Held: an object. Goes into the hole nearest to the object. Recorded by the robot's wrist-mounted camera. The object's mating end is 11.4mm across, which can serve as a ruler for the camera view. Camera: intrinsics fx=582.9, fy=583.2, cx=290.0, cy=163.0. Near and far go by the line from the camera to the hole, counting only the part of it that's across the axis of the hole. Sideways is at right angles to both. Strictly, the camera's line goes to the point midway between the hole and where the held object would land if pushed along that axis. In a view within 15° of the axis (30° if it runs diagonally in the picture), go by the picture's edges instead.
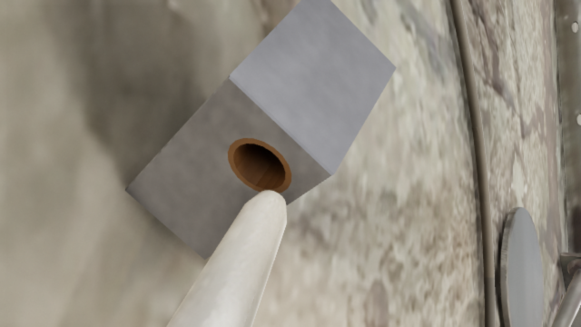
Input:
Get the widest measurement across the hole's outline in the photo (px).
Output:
58 px
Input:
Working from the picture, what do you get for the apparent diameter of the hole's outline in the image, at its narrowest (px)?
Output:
38 px
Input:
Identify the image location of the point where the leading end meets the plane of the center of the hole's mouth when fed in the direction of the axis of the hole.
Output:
(282, 185)
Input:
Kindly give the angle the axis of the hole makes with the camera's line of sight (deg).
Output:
50 degrees
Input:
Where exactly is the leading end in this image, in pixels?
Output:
(272, 200)
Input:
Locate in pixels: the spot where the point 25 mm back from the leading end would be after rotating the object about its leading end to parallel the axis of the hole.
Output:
(210, 292)
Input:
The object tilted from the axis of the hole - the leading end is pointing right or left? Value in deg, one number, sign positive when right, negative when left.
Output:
-5
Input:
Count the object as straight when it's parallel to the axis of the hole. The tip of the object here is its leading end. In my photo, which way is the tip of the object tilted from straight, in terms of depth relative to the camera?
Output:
Away from the camera
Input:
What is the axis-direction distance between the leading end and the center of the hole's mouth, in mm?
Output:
5 mm
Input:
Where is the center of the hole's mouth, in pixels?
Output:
(259, 166)
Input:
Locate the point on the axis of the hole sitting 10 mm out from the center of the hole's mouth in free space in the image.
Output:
(236, 197)
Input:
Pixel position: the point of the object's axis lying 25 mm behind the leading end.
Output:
(229, 289)
